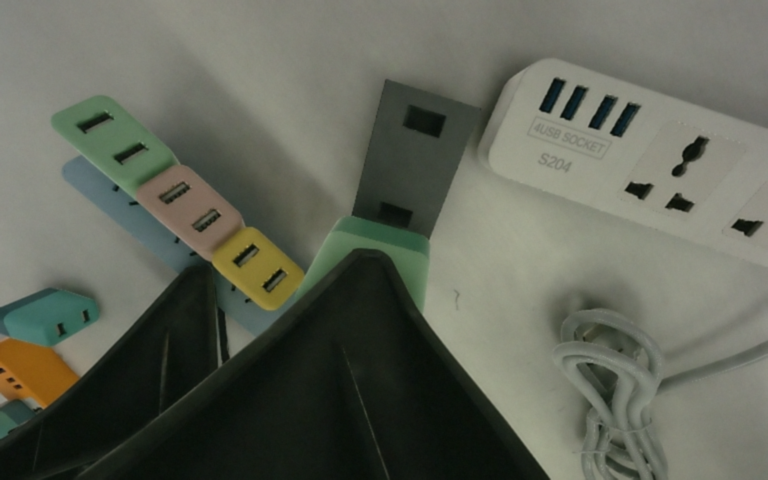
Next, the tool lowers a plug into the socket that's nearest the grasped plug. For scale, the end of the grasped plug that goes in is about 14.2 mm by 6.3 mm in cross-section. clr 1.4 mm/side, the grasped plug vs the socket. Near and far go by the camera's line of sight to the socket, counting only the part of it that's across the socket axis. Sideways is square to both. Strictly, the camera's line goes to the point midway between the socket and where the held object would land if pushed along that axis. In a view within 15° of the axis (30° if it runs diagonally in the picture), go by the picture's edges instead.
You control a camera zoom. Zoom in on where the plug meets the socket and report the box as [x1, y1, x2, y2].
[360, 180, 460, 280]
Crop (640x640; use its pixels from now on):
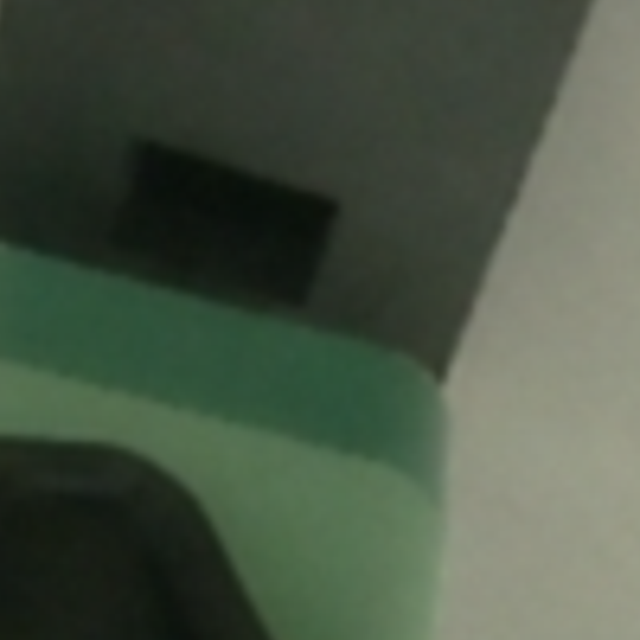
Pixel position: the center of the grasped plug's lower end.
(174, 304)
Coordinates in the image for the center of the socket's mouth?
(218, 222)
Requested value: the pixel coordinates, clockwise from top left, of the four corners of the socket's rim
(130, 133), (341, 203), (303, 309), (99, 241)
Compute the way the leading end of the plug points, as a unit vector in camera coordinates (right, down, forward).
[0.19, -0.59, 0.79]
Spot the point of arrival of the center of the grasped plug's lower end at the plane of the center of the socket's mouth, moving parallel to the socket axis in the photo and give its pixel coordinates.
(180, 291)
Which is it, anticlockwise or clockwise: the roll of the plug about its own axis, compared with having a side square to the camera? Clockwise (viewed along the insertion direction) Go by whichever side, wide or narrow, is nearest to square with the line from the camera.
Anticlockwise
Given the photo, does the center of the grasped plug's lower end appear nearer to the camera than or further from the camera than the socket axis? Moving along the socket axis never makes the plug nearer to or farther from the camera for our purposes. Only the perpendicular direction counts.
Further
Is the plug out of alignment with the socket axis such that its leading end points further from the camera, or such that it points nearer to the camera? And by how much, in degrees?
Nearer, 14.3 degrees
